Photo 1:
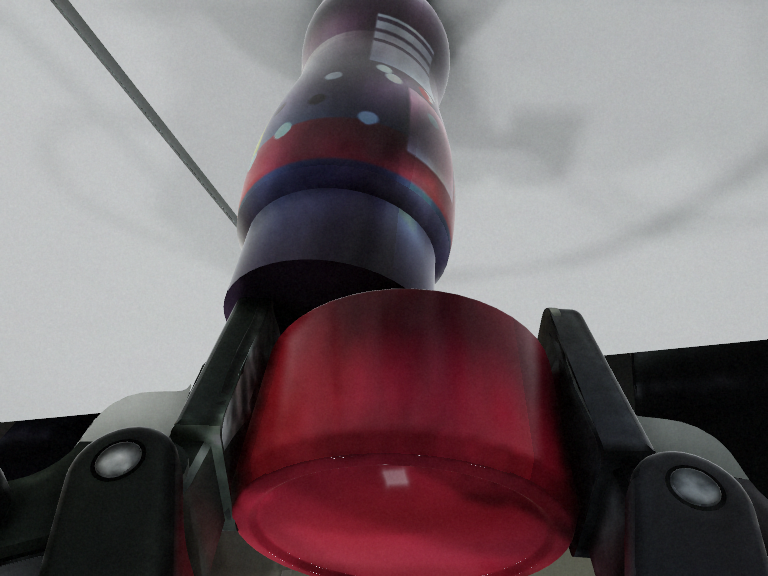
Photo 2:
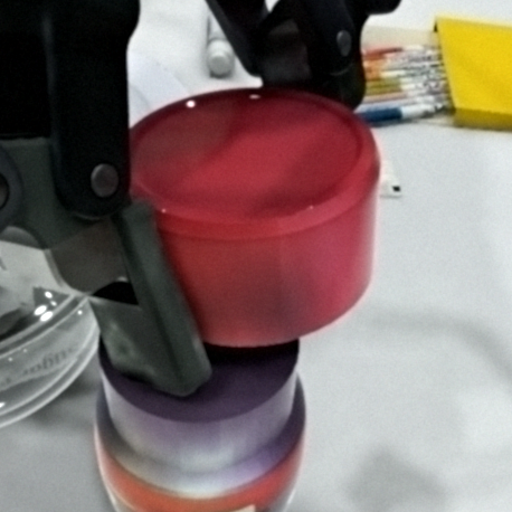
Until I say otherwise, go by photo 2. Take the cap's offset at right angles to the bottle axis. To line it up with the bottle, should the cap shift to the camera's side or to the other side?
the camera's side
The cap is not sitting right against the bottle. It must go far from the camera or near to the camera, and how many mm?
Near to the camera, by 12 mm.
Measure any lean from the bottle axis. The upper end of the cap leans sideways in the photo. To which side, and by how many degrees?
Left, 6°
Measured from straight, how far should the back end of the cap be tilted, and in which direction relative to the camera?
6°, toward the camera
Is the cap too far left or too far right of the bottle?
right
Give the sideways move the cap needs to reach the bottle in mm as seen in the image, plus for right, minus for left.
-11 mm
